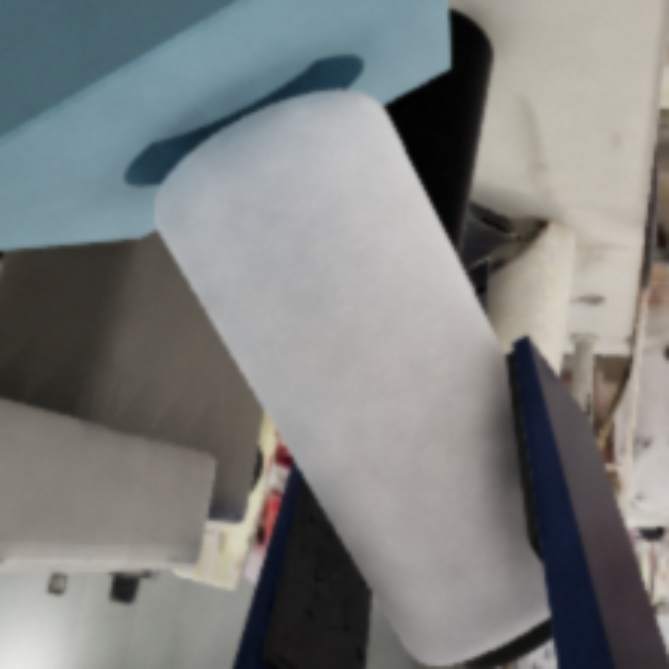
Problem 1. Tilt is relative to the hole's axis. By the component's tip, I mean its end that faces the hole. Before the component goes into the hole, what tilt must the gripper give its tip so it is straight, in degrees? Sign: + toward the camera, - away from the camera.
+13°
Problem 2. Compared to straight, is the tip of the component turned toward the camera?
No
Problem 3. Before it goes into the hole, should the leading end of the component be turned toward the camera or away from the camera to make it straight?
toward
